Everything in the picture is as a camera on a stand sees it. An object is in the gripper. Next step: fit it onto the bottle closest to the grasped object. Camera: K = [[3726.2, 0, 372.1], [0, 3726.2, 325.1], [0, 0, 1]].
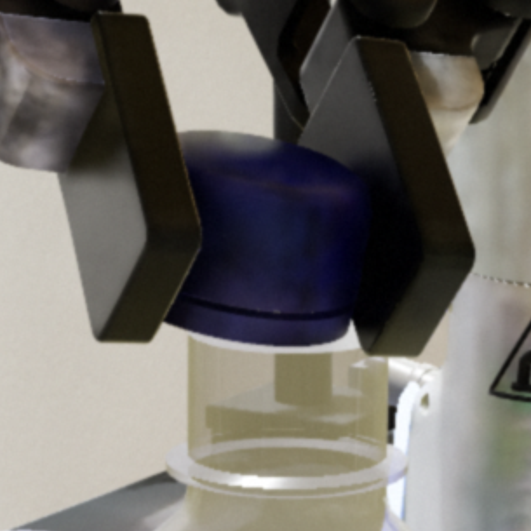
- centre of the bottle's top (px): (288, 330)
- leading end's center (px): (230, 305)
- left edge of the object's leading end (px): (109, 284)
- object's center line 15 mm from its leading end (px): (252, 192)
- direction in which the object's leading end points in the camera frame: [-0.19, 0.94, 0.28]
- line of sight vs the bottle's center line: 78°
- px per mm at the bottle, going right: 7.8
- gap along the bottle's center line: 5.0 mm
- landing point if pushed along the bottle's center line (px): (230, 344)

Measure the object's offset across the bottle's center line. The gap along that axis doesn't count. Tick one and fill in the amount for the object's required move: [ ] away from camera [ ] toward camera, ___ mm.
Away from camera, 8.2 mm

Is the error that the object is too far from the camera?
No

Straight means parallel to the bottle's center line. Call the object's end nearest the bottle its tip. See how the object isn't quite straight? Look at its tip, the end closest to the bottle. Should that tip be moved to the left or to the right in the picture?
Right

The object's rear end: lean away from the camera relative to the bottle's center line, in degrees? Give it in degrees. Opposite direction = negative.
-5
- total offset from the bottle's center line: 11.0 mm
